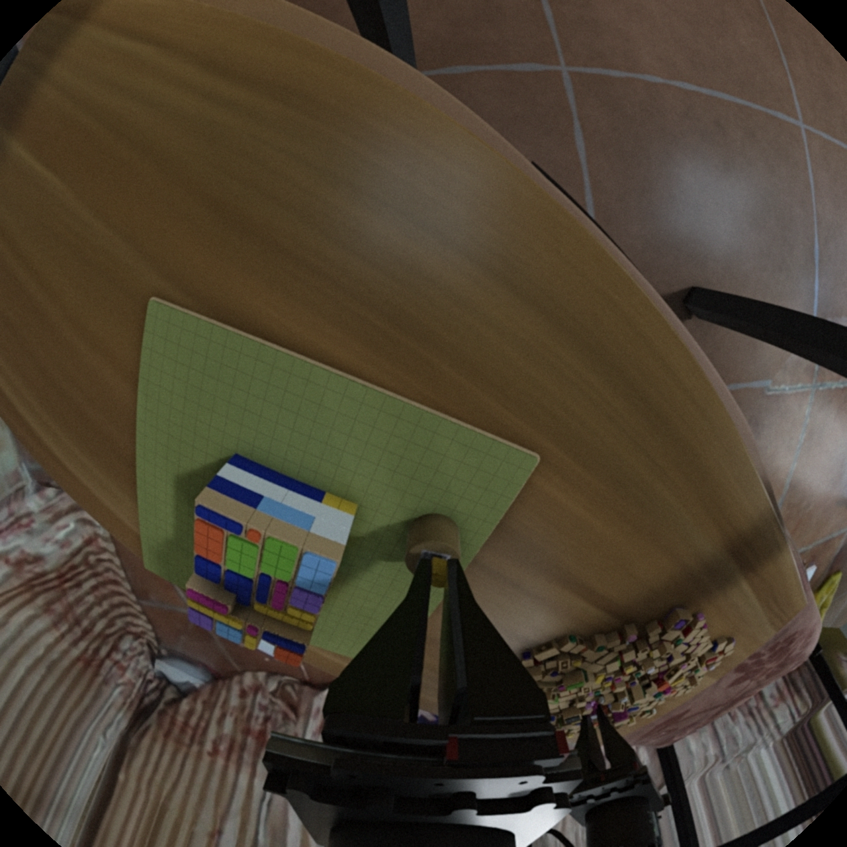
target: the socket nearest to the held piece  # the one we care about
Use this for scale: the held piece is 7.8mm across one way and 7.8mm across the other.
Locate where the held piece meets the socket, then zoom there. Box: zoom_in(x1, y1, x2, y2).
zoom_in(390, 520, 490, 620)
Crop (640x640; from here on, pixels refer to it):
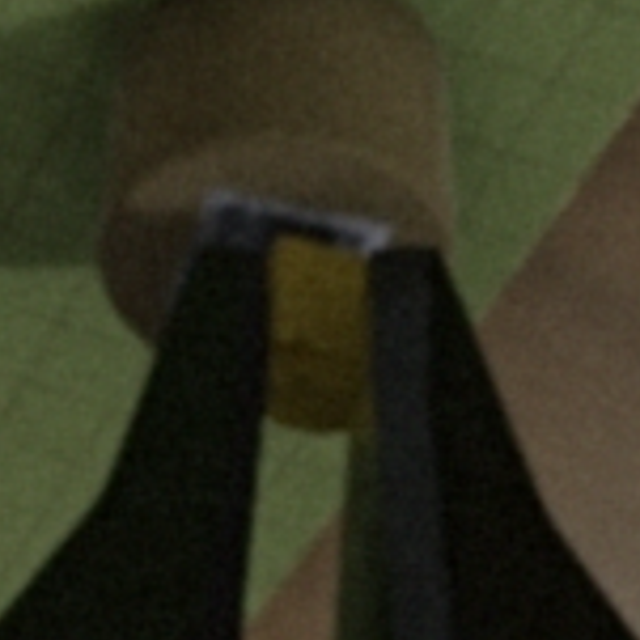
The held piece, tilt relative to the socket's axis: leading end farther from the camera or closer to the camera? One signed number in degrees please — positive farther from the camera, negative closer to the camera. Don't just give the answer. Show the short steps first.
Leading end at [315, 285]
10 mm back along its center line: [312, 391]
If it were straight, that would be at [314, 391]
The difference has a component of 0.4 px closer to the camera
At about 10.02 px/mm, that's 0.4 / 10.02 = 0.0 mm
Its rear end leans asin(0.0 / 10) = 0° that way
So: 0
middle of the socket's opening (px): [275, 270]
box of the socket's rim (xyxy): [184, 203, 369, 333]
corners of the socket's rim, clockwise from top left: [224, 203], [369, 235], [324, 333], [184, 303]
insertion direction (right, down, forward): [0.04, -0.41, 0.91]
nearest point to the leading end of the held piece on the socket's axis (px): [275, 292]
